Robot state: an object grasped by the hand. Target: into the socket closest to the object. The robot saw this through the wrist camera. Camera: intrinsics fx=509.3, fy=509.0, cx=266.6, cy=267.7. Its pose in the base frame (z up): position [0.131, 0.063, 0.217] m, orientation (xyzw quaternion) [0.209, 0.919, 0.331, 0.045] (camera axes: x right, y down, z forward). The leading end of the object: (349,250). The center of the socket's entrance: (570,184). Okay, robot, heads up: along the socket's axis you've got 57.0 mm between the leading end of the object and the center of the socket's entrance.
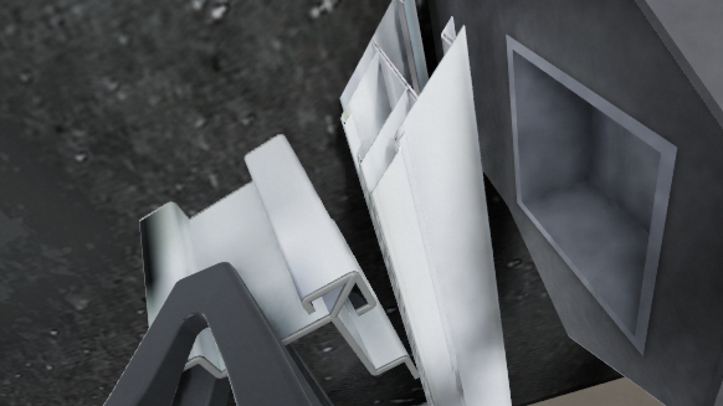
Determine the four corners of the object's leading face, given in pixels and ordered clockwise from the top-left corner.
(282,131), (345,239), (420,376), (358,270)
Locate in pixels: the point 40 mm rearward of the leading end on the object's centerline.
(223,320)
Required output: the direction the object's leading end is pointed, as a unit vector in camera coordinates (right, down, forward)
[0.86, -0.49, -0.17]
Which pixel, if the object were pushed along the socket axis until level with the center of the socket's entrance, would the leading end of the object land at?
(573,178)
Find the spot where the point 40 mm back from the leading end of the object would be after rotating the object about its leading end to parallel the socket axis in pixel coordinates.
(212,295)
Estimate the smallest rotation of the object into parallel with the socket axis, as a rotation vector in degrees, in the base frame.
[0, 7, -9]
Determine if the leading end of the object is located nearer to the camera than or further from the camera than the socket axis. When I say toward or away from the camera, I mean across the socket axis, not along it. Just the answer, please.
nearer
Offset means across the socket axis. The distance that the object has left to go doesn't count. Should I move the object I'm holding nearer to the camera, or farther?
I should move it farther.
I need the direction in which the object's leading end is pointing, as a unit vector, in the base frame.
[-0.99, -0.08, -0.12]
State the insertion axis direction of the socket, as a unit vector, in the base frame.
[-1.00, 0.07, 0.00]
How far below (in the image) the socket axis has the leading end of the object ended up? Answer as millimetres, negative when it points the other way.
-1
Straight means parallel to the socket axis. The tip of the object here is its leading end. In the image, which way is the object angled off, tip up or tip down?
Tip up
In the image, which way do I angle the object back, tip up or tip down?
Tip down
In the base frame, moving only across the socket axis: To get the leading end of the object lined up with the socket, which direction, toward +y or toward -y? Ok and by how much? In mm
+y, 3 mm
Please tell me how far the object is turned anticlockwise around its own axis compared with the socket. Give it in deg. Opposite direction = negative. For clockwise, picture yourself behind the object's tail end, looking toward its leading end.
-7
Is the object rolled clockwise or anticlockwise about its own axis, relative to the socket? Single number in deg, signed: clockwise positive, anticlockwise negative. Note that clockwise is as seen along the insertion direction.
7
